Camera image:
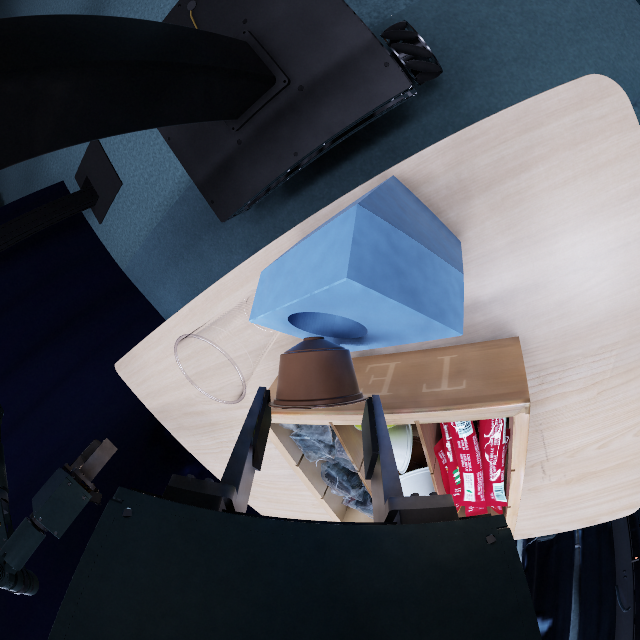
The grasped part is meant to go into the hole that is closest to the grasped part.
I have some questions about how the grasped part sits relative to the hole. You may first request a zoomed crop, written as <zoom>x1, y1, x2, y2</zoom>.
<zoom>230, 250, 420, 440</zoom>
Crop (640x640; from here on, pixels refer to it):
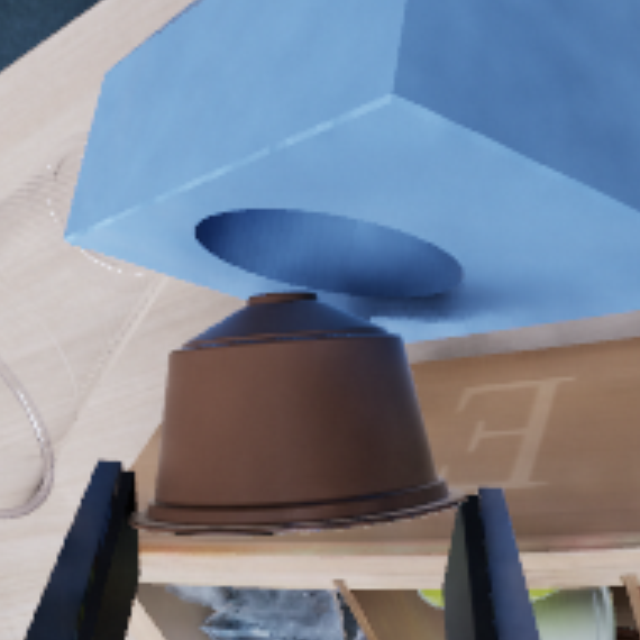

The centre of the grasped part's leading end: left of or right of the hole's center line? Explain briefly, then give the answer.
Leading end at (281,294), hole at (328,257)
Gap along the axis ≈ 7.2 mm
Pushed straight in, it lands at (289,252)
Its miss has a component of 39.1 px left
Scale that way ≈ 6.1 px/mm
Offset = 39.1 / 6.1 = 6.4 mm
Answer: left

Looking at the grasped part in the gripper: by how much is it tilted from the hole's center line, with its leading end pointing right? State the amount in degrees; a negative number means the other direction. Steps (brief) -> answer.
Leading end at (281,294)
30 mm back along its center line: (295,478)
If it were straight, that would be at (249,476)
The difference has a component of 46.3 px right
At about 6.29 px/mm, that's 46.3 / 6.29 = 7.4 mm
Its tail end leans asin(7.4 / 30) = 14° that way, so its leading end points left
Answer: -14

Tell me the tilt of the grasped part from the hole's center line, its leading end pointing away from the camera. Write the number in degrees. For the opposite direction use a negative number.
-9
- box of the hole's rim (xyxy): [194, 208, 463, 297]
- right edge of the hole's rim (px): (461,281)
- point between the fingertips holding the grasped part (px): (296,532)
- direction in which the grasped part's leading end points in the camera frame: [-0.08, -0.99, 0.14]
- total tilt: 17°
